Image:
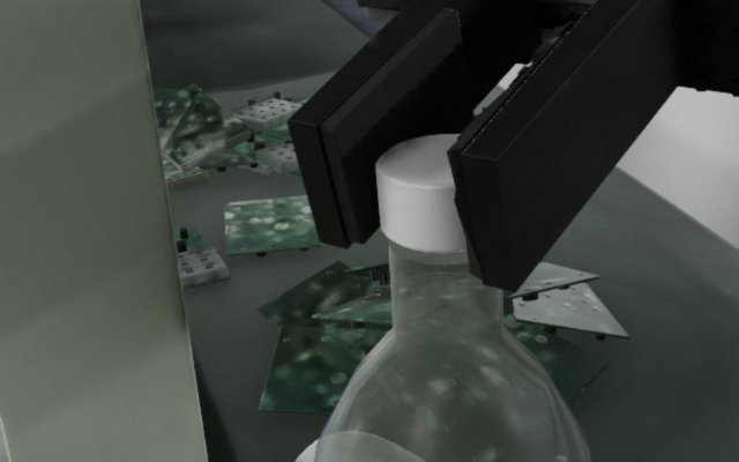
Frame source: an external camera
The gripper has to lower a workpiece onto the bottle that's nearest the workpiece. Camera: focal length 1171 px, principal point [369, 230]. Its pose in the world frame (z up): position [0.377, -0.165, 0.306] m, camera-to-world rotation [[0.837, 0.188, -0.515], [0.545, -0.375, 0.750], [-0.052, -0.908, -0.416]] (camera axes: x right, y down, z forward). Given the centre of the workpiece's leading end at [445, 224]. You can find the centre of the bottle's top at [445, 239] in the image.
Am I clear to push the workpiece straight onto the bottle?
Yes. It's lined up and straight, so guide it straight on.
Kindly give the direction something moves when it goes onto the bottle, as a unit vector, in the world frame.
[0.00, 0.00, -1.00]
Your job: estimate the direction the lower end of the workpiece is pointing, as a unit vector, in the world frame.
[0.01, 0.04, -1.00]
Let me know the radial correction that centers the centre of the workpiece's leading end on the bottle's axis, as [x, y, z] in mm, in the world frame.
[-0.1, -0.2, 0.0]
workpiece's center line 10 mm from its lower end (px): [442, 176]
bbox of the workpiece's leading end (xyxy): [380, 197, 511, 255]
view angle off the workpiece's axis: 64°
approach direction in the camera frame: [0.05, 0.91, 0.42]
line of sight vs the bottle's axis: 65°
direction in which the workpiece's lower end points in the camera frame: [0.08, 0.89, 0.44]
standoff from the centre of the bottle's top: 3.1 mm
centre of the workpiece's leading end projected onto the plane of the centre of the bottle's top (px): [446, 239]
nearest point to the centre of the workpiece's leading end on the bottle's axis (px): [444, 224]
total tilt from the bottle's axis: 2°
